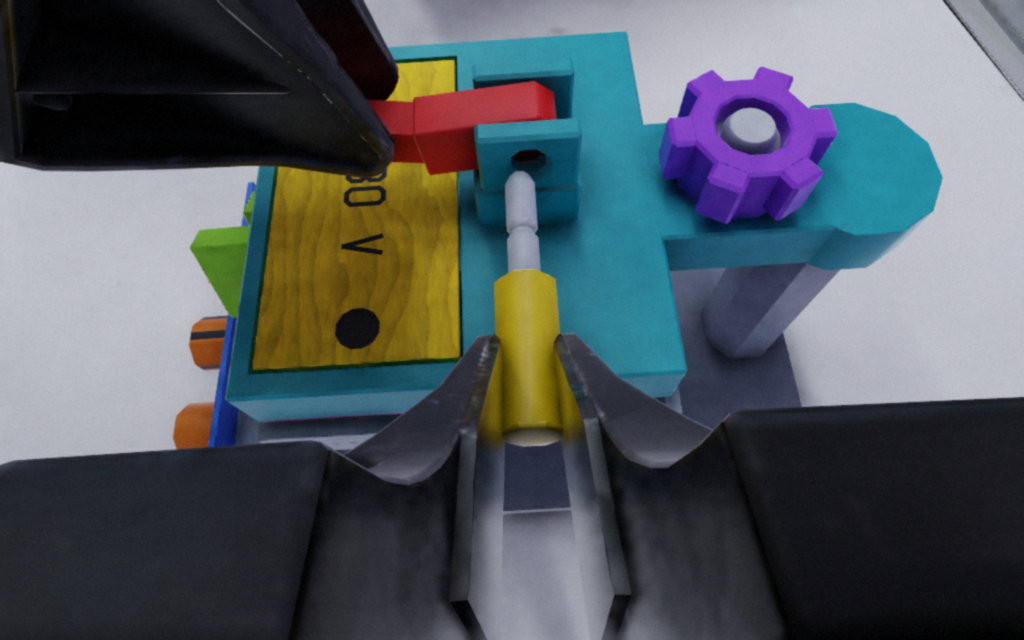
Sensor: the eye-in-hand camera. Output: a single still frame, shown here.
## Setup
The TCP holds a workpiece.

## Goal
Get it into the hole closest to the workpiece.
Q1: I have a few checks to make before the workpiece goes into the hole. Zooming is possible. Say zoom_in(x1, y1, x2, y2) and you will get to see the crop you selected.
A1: zoom_in(440, 90, 630, 280)
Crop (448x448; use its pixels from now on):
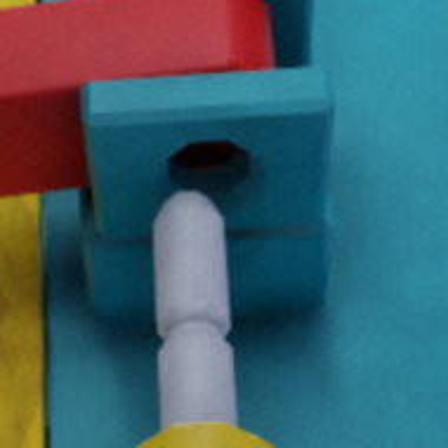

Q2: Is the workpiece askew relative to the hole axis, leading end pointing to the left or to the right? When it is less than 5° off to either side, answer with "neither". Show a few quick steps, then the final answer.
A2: Leading end at [187, 203]
30 mm back along its center line: [199, 426]
If it were straight, that would be at [199, 432]
The difference has a component of 0.7 px to the right
At about 9.37 px/mm, that's 0.7 / 9.37 = 0.1 mm
Its tail end leans asin(0.1 / 30) = 0° that way
Final answer: neither

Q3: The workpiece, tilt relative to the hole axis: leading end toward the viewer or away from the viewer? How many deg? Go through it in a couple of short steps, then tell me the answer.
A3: If it were straight, the workpiece would be seen about 53° from end-on
It's seen about 50° from end-on
Its tail end leans 53 - 50 = 3° toward the viewer, so its leading end points away from the viewer
Final answer: Away, 3°
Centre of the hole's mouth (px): [210, 176]

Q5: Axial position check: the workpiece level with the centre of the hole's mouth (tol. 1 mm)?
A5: No
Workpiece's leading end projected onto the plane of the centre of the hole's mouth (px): [186, 179]
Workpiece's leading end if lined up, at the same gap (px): [211, 200]
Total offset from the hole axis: 2.9 mm
